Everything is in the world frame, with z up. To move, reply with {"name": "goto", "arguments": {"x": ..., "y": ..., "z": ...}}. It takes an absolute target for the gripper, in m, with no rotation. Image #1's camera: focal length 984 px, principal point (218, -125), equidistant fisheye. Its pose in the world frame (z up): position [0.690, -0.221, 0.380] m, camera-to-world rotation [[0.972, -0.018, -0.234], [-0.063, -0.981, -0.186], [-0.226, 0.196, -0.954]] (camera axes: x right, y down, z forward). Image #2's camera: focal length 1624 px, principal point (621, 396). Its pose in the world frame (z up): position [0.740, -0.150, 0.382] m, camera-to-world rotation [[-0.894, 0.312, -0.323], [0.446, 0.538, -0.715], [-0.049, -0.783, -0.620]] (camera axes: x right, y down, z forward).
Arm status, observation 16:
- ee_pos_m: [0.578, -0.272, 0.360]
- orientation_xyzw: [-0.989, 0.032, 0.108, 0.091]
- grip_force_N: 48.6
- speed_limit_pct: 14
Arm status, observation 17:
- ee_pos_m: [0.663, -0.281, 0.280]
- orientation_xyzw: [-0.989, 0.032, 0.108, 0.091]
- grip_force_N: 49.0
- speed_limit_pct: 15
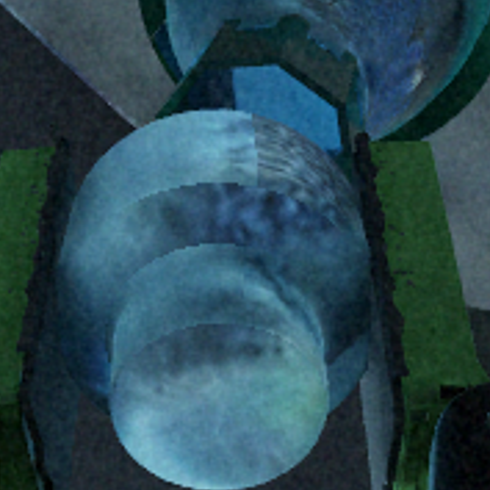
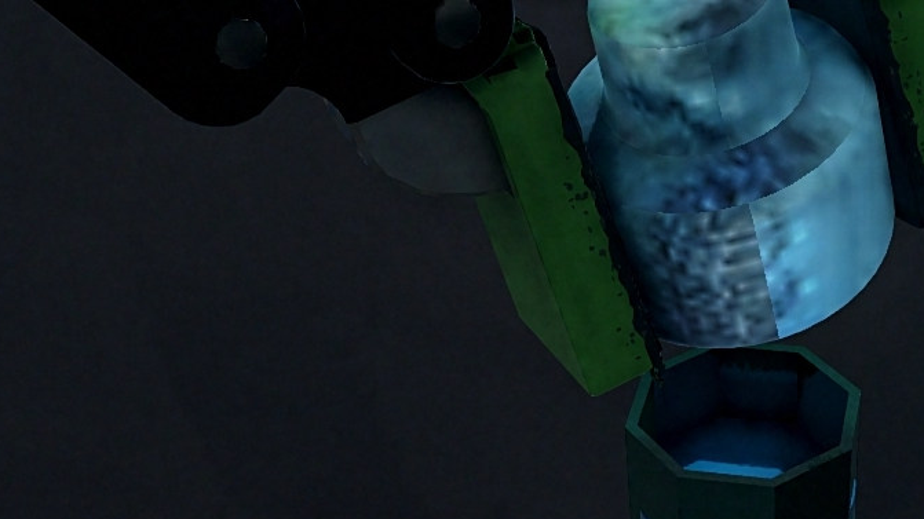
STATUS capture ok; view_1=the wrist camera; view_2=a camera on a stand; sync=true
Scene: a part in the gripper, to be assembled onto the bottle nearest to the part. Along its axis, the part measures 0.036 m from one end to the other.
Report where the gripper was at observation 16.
[0.578, -0.272, 0.360]

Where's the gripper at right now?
[0.663, -0.281, 0.280]

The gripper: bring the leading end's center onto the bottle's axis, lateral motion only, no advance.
{"name": "goto", "arguments": {"x": 0.663, "y": -0.281, "z": 0.280}}
